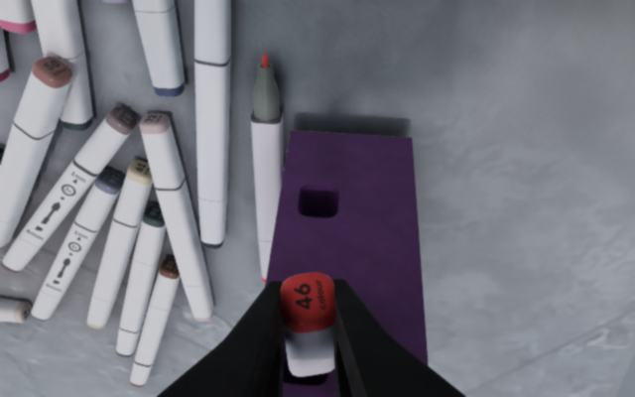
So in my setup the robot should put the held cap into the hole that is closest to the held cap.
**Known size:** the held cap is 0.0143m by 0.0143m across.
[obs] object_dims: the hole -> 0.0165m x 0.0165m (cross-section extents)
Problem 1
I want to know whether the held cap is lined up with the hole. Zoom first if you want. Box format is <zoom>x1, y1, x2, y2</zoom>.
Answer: <zoom>220, 217, 400, 397</zoom>
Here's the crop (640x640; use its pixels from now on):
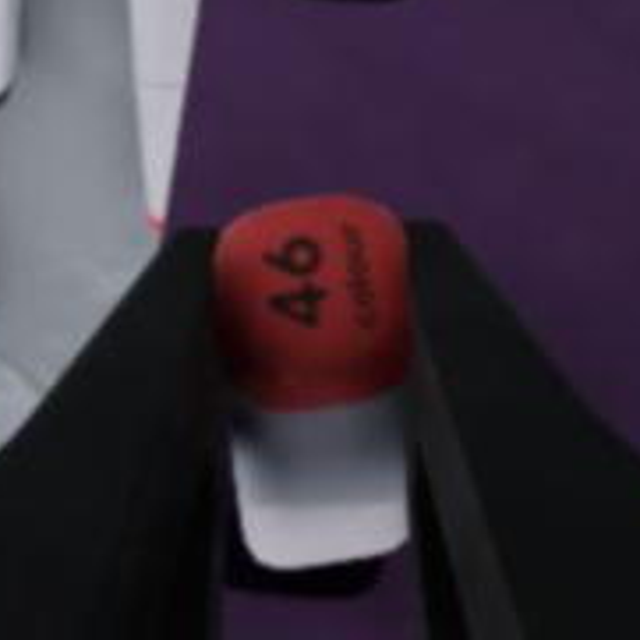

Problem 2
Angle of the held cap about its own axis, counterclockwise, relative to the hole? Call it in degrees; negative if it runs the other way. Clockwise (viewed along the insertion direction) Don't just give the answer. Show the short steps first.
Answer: Across its leading end, its midline runs from (237, 487) to (407, 461)
Matched to the hole, that would run from (237, 468) to (408, 480)
So it's rolled about 13° counterclockwise
Final answer: 13

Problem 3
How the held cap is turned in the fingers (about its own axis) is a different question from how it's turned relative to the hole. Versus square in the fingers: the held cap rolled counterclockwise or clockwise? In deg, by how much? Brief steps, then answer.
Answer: Across its leading end, its midline runs from (237, 487) to (407, 461)
Square in the fingers, that would run from (236, 476) to (408, 472)
So it's rolled about 7° counterclockwise
Final answer: counterclockwise, 7°

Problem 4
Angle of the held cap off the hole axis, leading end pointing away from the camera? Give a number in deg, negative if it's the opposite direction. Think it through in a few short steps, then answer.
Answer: Leading end at (322, 474)
30 mm back along its center line: (316, 327)
If it were straight, that would be at (321, 323)
The difference has a component of 4.1 px toward the camera
At about 13.81 px/mm, that's 4.1 / 13.81 = 0.3 mm
Its tail end leans asin(0.3 / 30) = 1° that way, so its leading end points away from the camera
Final answer: 1

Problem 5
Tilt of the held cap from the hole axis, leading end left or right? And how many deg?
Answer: right, 1°

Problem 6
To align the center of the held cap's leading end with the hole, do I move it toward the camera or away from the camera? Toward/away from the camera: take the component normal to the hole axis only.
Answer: away

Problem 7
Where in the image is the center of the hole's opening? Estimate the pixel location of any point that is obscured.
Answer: (297, 501)

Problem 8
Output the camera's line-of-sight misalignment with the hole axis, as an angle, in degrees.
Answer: 18°

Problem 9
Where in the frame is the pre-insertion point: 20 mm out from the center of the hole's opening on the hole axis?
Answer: (294, 419)

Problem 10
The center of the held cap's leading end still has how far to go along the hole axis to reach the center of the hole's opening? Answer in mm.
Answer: 14.1 mm

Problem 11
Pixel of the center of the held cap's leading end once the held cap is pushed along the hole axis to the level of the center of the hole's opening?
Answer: (323, 528)
